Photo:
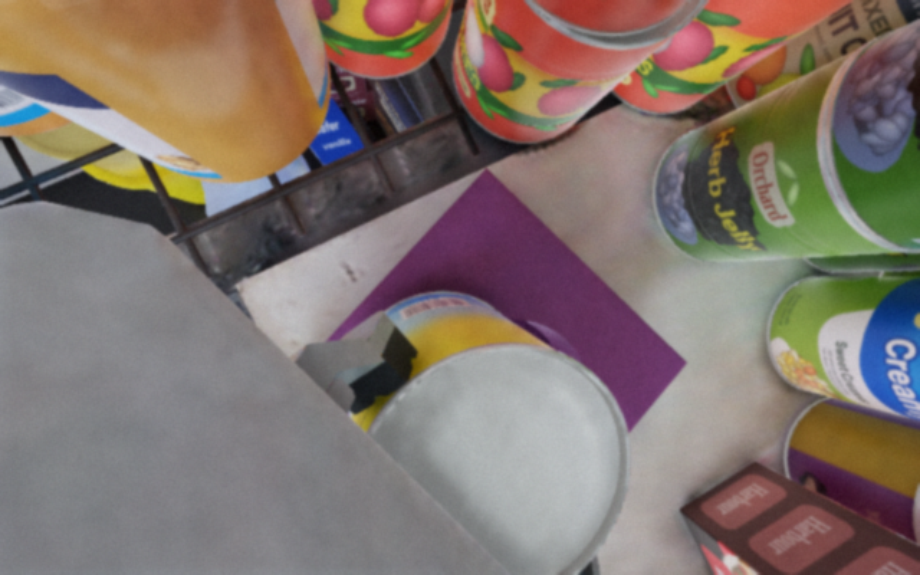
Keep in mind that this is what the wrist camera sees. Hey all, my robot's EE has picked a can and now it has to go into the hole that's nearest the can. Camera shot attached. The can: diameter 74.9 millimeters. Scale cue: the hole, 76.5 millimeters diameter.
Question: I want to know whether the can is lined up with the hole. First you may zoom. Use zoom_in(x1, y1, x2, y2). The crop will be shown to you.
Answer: zoom_in(160, 95, 640, 575)
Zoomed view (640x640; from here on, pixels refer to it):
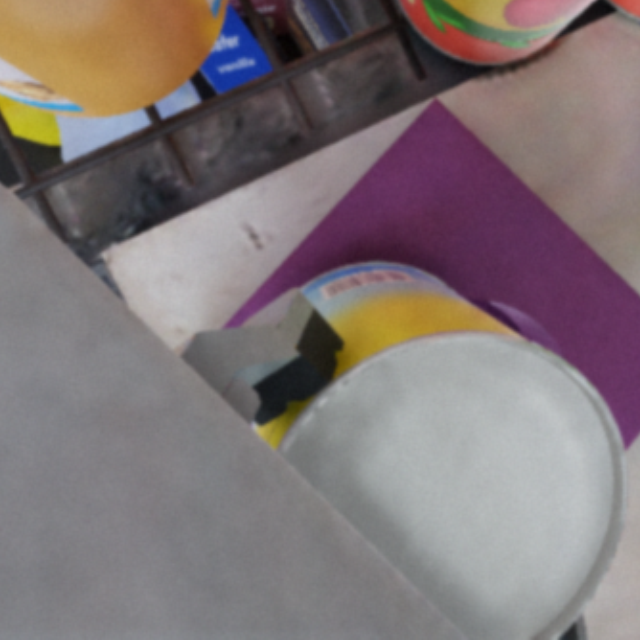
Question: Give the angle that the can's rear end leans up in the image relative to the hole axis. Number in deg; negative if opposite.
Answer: -8.6
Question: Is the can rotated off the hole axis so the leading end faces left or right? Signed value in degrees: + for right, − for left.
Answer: -6.0
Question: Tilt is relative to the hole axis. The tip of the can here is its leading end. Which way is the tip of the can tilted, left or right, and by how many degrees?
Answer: Left, 6.0 degrees
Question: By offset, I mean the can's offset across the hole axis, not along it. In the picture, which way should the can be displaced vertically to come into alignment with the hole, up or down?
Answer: Down
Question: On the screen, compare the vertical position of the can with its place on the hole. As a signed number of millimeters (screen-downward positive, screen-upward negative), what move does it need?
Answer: +14.5 mm
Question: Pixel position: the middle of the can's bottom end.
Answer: [372, 380]
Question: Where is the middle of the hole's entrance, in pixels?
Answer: [470, 412]
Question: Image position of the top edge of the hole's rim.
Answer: [470, 299]
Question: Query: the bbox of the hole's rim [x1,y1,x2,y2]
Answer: [358, 300, 576, 524]
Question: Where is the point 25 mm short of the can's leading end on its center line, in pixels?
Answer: [391, 412]
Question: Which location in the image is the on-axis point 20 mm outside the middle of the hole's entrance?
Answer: [486, 428]
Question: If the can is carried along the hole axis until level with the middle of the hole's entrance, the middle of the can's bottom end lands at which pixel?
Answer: [369, 372]
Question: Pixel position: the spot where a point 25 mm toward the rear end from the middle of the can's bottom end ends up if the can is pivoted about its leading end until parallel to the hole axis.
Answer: [381, 399]
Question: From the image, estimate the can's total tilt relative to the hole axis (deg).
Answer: 10.5°
